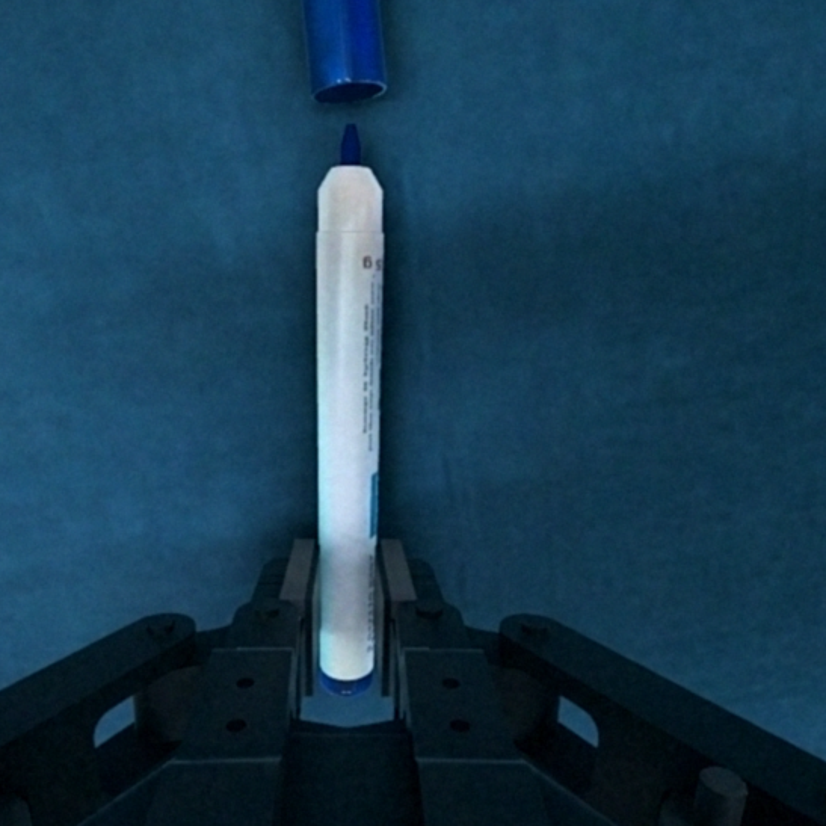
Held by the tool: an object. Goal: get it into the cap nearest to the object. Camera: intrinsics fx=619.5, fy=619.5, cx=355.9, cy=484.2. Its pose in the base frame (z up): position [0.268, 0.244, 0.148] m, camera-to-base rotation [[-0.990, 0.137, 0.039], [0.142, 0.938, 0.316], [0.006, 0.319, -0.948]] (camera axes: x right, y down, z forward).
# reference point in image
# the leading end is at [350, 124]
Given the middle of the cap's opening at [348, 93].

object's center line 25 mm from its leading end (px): [349, 257]
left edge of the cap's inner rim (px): [314, 97]
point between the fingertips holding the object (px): [347, 586]
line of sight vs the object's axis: 78°
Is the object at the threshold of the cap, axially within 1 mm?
no
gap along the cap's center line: 5.5 mm
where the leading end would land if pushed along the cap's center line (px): [347, 93]
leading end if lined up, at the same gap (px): [351, 124]
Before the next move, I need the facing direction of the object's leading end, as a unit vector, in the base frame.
[-0.15, -0.99, 0.00]
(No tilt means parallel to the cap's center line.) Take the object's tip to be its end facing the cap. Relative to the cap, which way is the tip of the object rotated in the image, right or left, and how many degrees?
Right, 7 degrees
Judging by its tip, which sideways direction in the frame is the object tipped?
Right
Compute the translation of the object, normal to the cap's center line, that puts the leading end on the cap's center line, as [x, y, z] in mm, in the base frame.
[-0.2, 0.0, -0.1]
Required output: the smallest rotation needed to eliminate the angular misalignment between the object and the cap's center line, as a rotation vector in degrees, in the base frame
[0, 0, 7]
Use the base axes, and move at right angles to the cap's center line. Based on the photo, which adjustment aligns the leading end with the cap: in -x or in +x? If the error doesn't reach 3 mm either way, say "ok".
ok
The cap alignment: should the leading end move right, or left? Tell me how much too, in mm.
0.2 mm right
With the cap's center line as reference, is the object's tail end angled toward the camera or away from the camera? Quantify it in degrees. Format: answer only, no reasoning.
0°
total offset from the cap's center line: 0.3 mm
